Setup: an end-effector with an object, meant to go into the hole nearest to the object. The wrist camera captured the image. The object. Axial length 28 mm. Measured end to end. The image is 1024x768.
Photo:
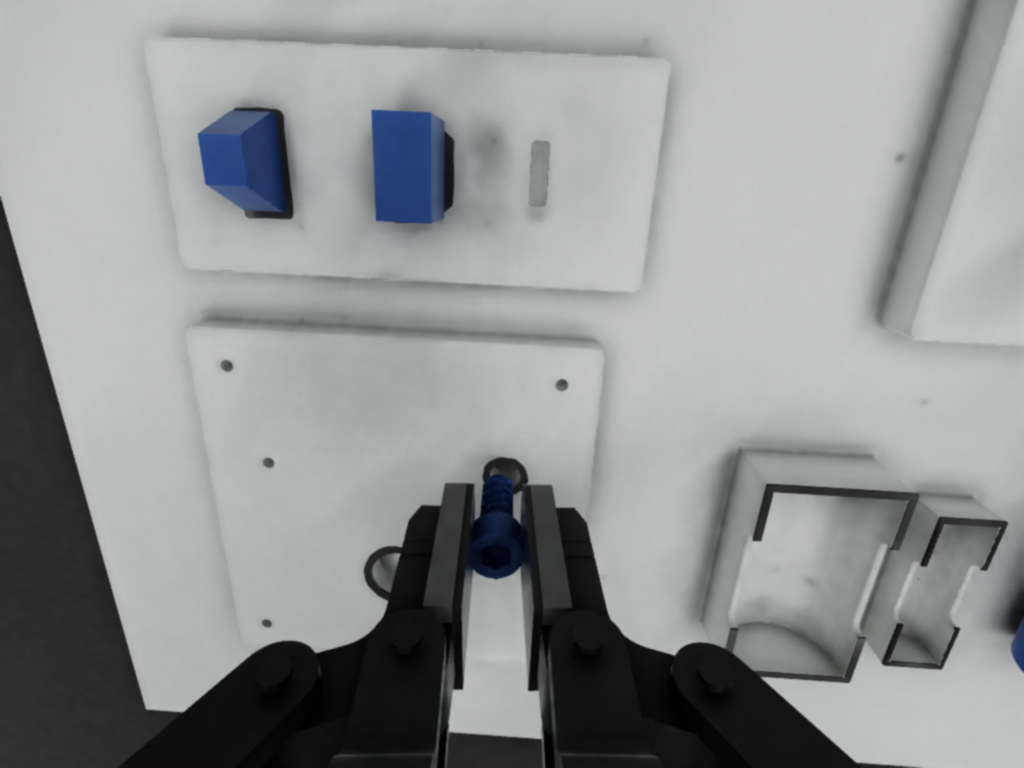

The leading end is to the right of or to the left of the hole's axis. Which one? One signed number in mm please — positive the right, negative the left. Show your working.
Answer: Leading end at (497, 486), hole at (505, 476)
Gap along the axis ≈ 7.7 mm
Pushed straight in, it lands at (499, 471)
Its miss has a component of 5.9 px to the left
Scale that way ≈ 3.51 px/mm
Offset = 5.9 / 3.51 = 1.7 mm
Answer: -1.7
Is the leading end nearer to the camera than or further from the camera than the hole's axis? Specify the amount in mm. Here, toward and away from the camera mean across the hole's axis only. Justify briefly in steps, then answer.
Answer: Leading end at (497, 486), hole at (505, 476)
Gap along the axis ≈ 7.7 mm
Pushed straight in, it lands at (499, 471)
Its miss has a component of 4.5 px nearer to the camera
Scale that way ≈ 3.06 px/mm
Offset = 4.5 / 3.06 = 1.5 mm
Answer: Nearer, 1.5 mm
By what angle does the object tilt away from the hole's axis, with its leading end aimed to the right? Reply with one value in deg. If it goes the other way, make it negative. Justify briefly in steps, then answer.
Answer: Leading end at (497, 486)
20 mm back along its center line: (497, 533)
If it were straight, that would be at (492, 531)
The difference has a component of 5.2 px to the right
At about 4.24 px/mm, that's 5.2 / 4.24 = 1.2 mm
Its back end leans asin(1.2 / 20) = 3° that way, so its leading end points to the left
Answer: -3
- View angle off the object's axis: 33°
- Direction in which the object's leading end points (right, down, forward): [-0.02, -0.38, 0.93]
